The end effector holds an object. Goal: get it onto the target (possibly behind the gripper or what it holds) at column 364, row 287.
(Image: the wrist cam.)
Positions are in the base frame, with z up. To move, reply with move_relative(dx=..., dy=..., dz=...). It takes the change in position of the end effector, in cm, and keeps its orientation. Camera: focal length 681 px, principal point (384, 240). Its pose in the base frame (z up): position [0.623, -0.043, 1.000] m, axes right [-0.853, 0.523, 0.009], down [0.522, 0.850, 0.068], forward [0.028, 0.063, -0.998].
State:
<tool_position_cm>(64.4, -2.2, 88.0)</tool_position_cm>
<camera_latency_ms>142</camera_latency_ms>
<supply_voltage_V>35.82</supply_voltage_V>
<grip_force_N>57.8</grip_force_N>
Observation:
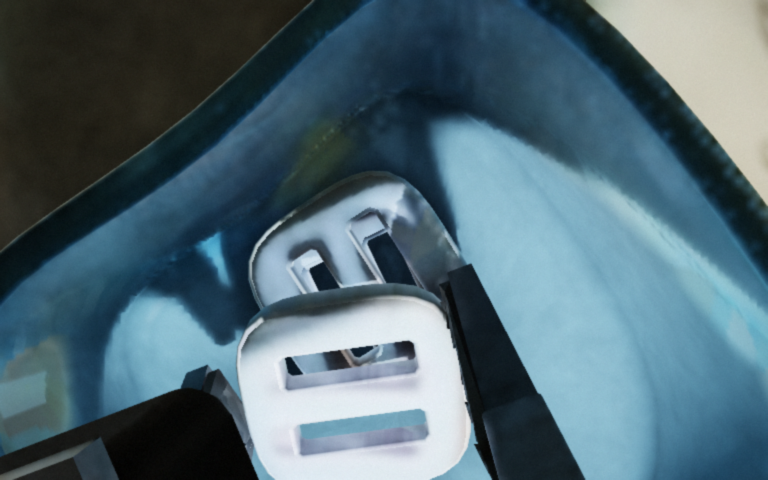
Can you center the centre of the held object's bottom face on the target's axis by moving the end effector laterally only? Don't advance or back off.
move_relative(dx=-1.0, dy=-1.4, dz=0.0)

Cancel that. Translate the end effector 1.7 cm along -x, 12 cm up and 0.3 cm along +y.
move_relative(dx=-1.7, dy=0.3, dz=12.0)
